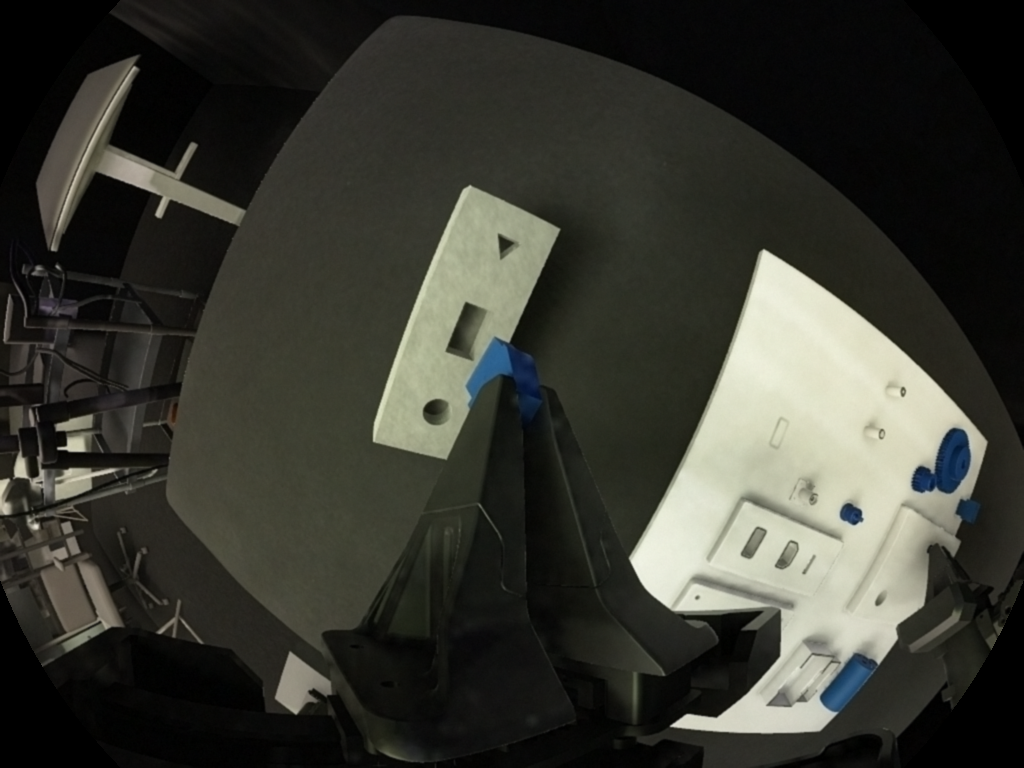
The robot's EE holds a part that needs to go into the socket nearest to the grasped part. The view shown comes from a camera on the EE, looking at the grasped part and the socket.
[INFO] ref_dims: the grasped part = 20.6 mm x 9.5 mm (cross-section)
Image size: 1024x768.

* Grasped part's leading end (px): (488, 365)
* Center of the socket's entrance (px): (469, 332)
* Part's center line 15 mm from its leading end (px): (505, 390)
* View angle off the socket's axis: 19°
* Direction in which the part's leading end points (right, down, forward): [-0.37, -0.49, 0.79]
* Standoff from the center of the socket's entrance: 71.0 mm
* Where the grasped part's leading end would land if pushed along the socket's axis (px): (453, 314)
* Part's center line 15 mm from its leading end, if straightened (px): (501, 384)
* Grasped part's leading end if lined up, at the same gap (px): (511, 391)

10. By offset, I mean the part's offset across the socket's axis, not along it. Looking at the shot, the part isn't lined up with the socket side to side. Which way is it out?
Left

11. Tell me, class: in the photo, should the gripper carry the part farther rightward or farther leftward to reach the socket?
It should carry it farther rightward.

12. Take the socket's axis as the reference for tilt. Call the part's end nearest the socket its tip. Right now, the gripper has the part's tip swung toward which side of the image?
Left

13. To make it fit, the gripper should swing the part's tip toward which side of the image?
Right

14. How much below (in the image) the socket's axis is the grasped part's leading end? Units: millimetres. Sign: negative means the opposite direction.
-9.6

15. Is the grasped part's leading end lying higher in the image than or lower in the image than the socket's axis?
Higher

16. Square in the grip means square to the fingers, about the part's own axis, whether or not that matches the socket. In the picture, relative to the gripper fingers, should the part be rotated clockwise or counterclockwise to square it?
It should be rotated counterclockwise.

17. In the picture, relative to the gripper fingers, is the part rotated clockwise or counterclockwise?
It's rotated clockwise.

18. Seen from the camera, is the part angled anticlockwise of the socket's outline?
No

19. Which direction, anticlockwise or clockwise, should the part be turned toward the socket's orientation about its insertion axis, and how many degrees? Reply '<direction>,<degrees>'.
anticlockwise,6

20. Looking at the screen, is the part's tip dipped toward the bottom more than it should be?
No

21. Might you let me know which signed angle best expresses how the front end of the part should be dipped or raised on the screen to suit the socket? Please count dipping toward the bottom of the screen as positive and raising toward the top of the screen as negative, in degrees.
+7°
